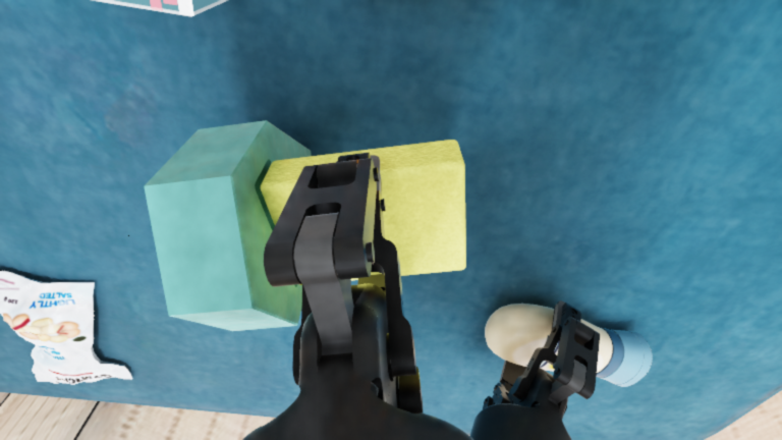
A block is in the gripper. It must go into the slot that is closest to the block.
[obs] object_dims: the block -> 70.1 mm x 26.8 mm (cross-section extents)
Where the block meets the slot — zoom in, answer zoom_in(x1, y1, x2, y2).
zoom_in(210, 0, 590, 380)
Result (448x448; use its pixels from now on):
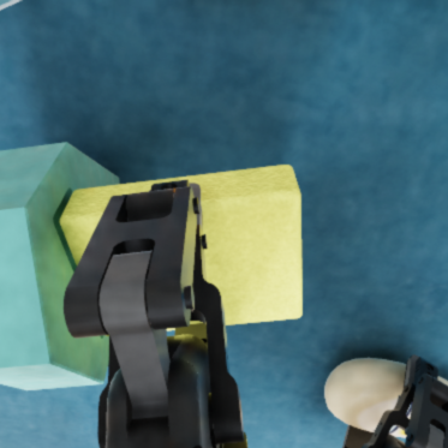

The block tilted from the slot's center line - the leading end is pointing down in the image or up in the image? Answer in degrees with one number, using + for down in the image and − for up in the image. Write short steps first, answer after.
Leading end at [88, 267]
50 mm back along its center line: [193, 256]
If it were straight, that would be at [193, 256]
The difference has a component of 0.0 px down in the image
At about 2.17 px/mm, that's 0.0 / 2.17 = 0.0 mm
Its tail end leans asin(0.0 / 50) = 0° that way
Final answer: 0

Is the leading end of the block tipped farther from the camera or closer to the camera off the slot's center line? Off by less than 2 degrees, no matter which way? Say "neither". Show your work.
If it were straight, the block would be seen about 70° from end-on
It's seen about 70° from end-on
Its tail end leans 70 - 70 = 0°
Final answer: neither

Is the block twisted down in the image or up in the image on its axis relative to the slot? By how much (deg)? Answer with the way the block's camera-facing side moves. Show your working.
Across its leading end, its midline runs from [64, 203] to [108, 319]
Matched to the slot, that would run from [64, 203] to [108, 319]
So it's rolled about 0°
Final answer: 0 degrees

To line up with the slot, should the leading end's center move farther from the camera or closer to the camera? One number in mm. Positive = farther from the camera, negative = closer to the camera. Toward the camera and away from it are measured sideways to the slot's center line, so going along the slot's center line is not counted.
2.3

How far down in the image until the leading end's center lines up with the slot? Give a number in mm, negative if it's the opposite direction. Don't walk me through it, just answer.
-0.3
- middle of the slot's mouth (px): [86, 266]
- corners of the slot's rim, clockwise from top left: [70, 185], [112, 301], [102, 341], [51, 219]
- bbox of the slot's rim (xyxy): [51, 185, 112, 341]
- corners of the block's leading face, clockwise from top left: [72, 188], [112, 302], [103, 338], [56, 220]
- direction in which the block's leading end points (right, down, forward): [-0.99, 0.10, 0.07]
